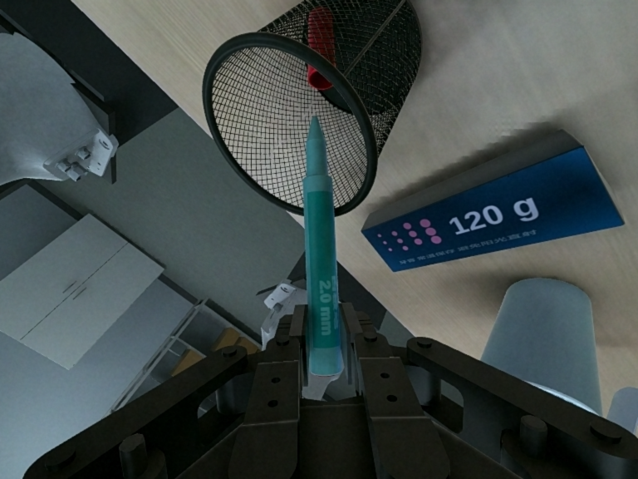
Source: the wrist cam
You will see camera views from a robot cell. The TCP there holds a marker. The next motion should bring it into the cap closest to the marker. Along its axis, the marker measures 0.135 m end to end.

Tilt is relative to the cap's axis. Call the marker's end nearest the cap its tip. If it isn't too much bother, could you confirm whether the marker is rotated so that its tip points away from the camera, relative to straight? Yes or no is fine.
No
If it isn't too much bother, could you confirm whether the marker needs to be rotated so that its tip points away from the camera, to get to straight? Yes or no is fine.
Yes
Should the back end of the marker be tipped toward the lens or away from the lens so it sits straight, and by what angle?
Toward the lens, 7°
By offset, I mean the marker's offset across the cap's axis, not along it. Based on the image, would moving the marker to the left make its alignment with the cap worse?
Yes
